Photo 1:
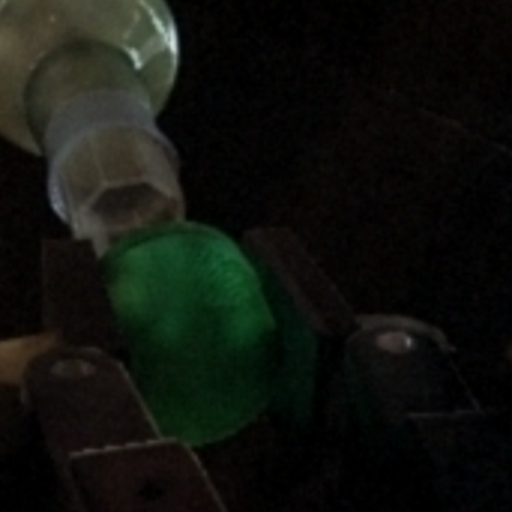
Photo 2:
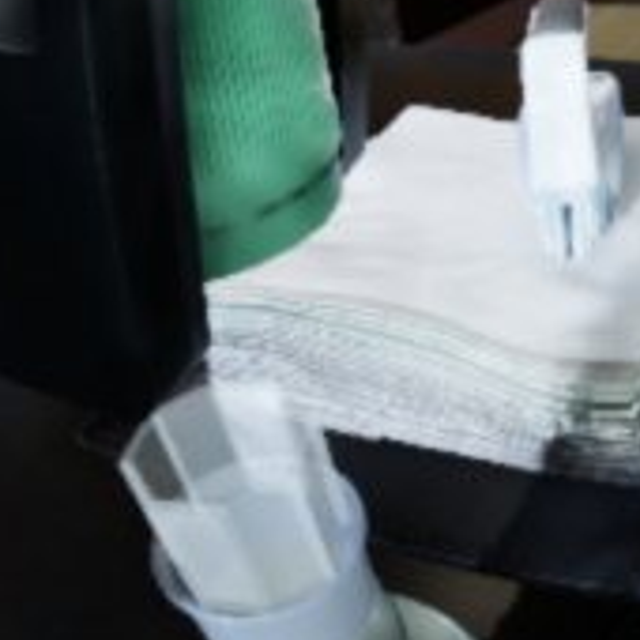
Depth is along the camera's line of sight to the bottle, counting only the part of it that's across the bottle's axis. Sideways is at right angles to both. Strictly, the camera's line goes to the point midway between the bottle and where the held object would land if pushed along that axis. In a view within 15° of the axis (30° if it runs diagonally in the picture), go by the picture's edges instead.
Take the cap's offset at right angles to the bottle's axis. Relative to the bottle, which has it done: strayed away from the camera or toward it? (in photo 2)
toward
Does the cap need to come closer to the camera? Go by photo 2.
No.
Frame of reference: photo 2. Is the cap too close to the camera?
Yes.
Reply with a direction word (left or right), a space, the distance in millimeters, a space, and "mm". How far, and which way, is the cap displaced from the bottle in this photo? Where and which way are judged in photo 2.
right 4.7 mm
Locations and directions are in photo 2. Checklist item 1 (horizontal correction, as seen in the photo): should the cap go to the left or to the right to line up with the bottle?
Left
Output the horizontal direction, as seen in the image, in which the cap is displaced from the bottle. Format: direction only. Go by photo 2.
right
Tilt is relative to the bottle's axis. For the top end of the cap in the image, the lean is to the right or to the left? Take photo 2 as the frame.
right
